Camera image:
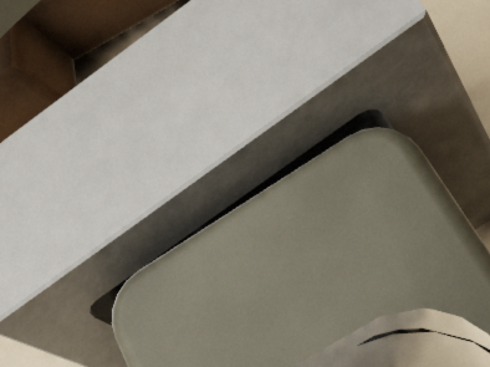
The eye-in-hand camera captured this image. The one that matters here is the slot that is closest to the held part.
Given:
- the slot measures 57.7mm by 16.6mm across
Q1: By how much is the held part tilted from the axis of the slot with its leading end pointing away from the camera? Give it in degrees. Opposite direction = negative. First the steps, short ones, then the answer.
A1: Leading end at (252, 213)
20 mm back along its center line: (309, 318)
If it were straight, that would be at (307, 313)
The difference has a component of 5.6 px farther from the camera
At about 3.0 px/mm, that's 5.6 / 3.0 = 1.9 mm
Its tail end leans asin(1.9 / 20) = 5° that way, so its leading end points closer to the camera
=> -5
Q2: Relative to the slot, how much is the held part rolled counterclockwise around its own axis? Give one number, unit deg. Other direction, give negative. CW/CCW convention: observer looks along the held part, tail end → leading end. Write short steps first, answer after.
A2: Across its leading end, its midline runs from (127, 292) to (380, 131)
Matched to the slot, that would run from (132, 295) to (378, 127)
So it's rolled about 4° clockwise
=> -4
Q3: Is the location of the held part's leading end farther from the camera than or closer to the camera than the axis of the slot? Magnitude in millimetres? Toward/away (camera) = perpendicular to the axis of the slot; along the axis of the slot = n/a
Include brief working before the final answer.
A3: Leading end at (252, 213), slot at (248, 228)
Gap along the axis ≈ 2.5 mm
Pushed straight in, it lands at (246, 201)
Its miss has a component of 24.4 px closer to the camera
Scale that way ≈ 3.43 px/mm
Offset = 24.4 / 3.43 = 7.1 mm
=> Closer, 7.1 mm
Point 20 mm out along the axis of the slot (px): (299, 324)
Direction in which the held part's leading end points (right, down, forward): [-0.46, -0.79, 0.41]
